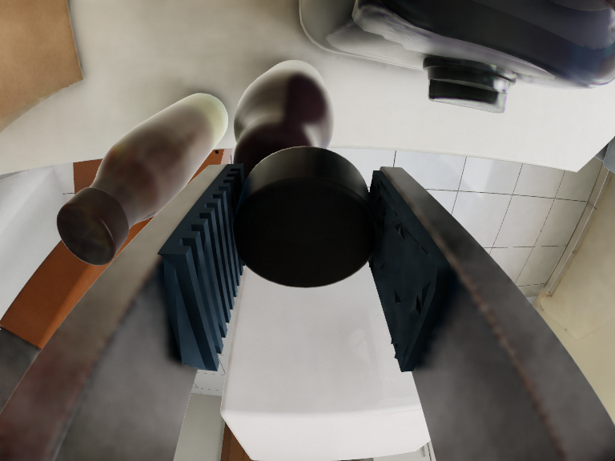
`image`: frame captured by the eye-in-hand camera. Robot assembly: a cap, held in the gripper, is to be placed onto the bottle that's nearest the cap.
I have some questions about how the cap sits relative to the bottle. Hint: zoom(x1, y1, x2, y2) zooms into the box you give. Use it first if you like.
zoom(170, 90, 380, 300)
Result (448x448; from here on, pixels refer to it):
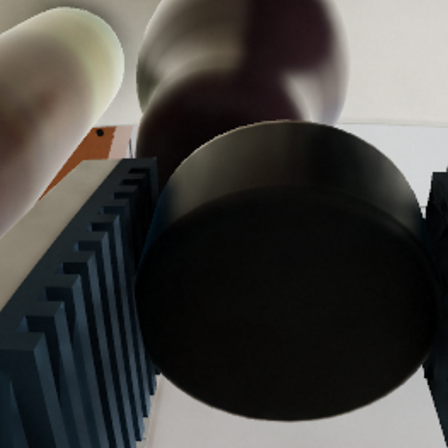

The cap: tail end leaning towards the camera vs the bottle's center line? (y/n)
No

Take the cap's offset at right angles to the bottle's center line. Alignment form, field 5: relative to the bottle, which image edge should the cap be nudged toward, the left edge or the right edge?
Left edge

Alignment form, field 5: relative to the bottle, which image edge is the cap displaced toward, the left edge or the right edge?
Right edge

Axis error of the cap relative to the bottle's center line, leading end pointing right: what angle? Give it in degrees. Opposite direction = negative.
-0.7

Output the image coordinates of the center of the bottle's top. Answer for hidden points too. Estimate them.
(218, 175)

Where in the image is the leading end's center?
(288, 240)

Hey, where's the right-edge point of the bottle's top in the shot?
(293, 184)

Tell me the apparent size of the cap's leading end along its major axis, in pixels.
269 px

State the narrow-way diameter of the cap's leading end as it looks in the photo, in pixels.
218 px

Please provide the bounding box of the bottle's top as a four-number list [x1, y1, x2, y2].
[145, 104, 293, 239]

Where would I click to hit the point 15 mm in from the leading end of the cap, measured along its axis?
(287, 329)

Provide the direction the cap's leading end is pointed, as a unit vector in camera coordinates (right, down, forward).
[0.00, -0.66, 0.75]

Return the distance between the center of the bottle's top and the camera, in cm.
9.2 cm

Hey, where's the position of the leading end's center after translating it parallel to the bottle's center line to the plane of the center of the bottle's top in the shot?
(288, 177)
